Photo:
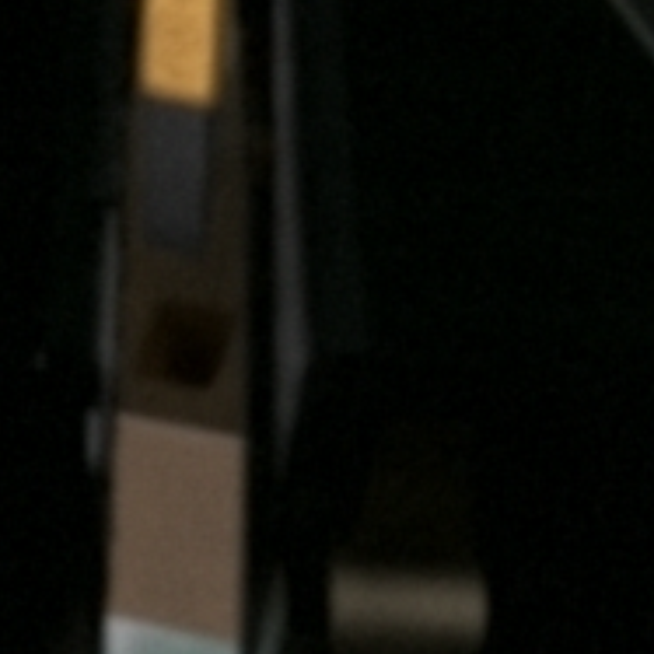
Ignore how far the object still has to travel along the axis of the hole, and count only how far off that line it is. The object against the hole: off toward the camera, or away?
away
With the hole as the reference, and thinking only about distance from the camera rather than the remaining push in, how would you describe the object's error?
Further from the camera than the target
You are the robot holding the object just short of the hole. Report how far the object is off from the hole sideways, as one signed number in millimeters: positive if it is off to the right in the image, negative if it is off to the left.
+1 mm
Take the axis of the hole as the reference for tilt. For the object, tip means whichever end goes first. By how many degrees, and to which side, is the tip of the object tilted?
7° to the left
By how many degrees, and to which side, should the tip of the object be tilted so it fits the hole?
7° to the right
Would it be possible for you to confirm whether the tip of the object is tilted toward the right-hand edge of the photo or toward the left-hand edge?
It is tilted toward the left-hand edge.
